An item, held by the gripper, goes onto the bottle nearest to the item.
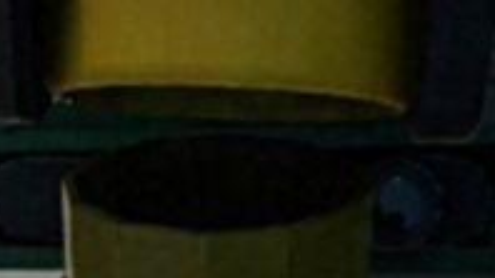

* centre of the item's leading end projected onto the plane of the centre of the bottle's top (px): (221, 179)

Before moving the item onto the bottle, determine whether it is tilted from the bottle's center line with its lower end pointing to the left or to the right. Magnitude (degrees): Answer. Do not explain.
left, 2°

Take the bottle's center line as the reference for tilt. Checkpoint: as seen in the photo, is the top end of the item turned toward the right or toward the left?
right
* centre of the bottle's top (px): (215, 178)
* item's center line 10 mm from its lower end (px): (231, 12)
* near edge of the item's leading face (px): (228, 86)
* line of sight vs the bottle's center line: 72°
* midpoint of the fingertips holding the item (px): (223, 37)

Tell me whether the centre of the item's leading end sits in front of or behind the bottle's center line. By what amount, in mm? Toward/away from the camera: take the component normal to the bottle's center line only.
0 mm
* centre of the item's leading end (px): (224, 106)

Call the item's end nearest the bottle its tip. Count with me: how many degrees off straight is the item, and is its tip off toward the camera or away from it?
20 degrees, toward the camera.

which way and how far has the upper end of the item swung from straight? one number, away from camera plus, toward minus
+20°
